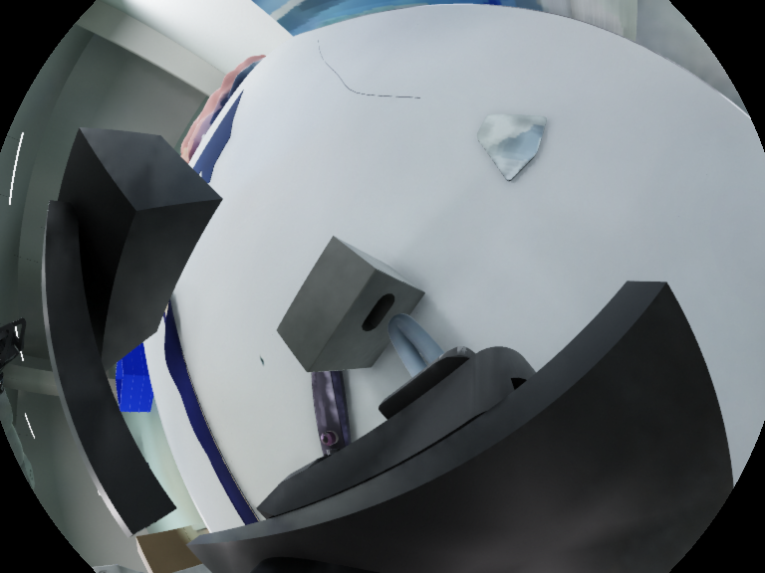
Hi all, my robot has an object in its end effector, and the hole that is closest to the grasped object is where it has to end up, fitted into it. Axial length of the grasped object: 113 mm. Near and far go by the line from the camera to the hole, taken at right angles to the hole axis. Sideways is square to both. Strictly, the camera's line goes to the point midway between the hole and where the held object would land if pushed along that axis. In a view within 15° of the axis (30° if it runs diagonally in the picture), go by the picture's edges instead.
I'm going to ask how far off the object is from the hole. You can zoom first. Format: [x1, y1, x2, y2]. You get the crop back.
[340, 250, 490, 400]
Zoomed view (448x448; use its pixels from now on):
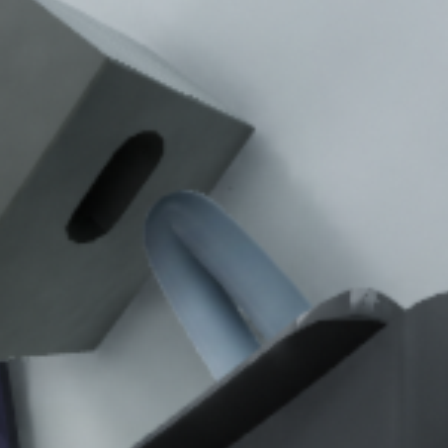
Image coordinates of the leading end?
x=160, y=201
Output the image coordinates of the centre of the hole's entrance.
x=116, y=188
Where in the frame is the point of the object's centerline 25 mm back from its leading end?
x=245, y=318
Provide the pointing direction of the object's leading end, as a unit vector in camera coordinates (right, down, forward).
[-0.52, -0.69, 0.50]
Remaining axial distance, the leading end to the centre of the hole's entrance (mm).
8 mm
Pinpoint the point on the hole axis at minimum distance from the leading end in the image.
x=146, y=216
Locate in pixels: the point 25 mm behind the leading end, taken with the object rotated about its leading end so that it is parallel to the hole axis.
x=269, y=294
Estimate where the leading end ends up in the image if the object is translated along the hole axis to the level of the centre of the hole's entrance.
x=129, y=174
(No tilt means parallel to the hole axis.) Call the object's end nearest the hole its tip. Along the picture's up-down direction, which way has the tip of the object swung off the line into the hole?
Upward
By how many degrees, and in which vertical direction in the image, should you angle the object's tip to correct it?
12° down
